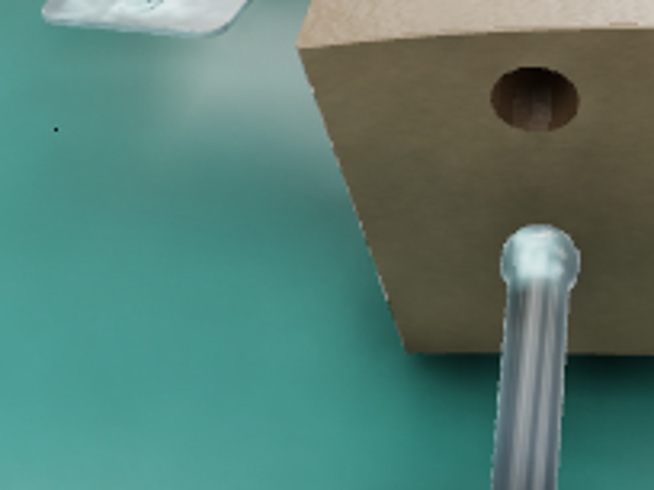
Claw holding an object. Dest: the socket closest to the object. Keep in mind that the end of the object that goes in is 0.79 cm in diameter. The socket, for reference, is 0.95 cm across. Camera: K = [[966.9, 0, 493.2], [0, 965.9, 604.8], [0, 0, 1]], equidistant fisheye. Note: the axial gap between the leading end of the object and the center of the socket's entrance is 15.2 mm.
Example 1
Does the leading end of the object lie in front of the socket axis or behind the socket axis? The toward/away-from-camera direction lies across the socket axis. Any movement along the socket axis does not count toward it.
behind
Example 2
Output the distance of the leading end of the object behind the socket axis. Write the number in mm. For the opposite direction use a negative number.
4.4
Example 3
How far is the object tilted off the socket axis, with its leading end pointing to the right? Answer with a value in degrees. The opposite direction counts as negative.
-1
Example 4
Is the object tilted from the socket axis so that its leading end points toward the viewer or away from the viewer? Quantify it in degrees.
toward, 9°
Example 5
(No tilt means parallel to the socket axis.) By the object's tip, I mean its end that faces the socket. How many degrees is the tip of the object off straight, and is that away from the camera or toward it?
9°, toward the camera
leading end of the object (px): (542, 231)
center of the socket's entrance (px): (535, 100)
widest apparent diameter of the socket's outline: 90 px
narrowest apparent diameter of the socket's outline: 65 px
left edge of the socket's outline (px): (490, 97)
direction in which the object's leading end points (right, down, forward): [0.08, -0.98, 0.18]
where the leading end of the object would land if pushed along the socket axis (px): (550, 131)
